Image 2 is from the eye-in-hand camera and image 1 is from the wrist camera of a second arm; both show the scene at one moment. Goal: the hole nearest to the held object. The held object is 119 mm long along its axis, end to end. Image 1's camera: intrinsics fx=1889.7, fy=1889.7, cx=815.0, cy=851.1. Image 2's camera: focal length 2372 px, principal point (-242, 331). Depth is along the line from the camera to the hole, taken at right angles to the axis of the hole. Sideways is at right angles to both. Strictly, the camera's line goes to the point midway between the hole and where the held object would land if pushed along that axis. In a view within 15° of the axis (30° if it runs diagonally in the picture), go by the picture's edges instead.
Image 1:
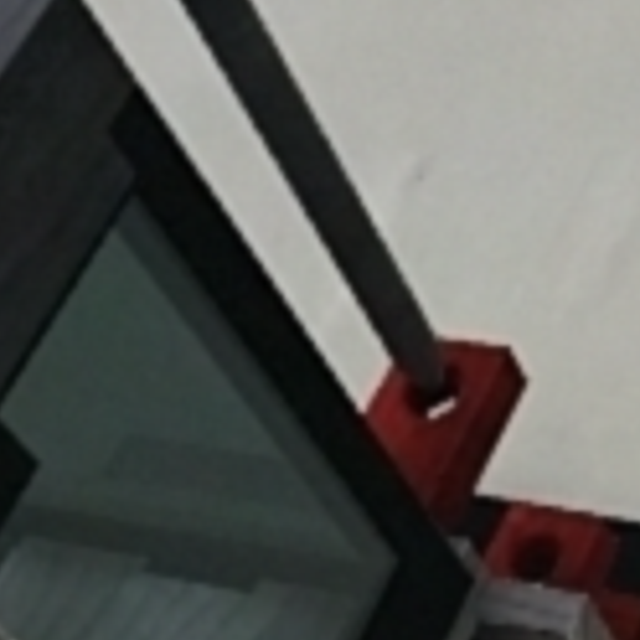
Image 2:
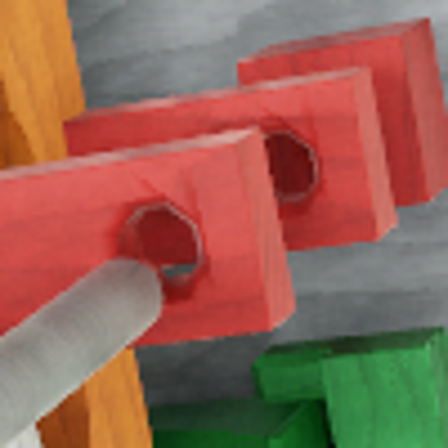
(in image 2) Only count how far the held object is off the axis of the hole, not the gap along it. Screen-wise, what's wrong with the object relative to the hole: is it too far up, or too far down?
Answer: It's too far down on the screen.
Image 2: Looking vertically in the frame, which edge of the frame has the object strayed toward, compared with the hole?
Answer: The bottom edge
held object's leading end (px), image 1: (433, 383)
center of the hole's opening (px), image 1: (430, 390)
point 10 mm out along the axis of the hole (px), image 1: (404, 348)
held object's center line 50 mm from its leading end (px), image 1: (291, 133)
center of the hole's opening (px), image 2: (153, 251)
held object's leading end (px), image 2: (143, 281)
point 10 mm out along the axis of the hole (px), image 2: (121, 274)
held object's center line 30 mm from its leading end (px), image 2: (41, 361)
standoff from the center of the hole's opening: 2.9 mm
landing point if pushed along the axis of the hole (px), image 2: (153, 274)
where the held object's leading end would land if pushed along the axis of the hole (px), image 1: (441, 395)
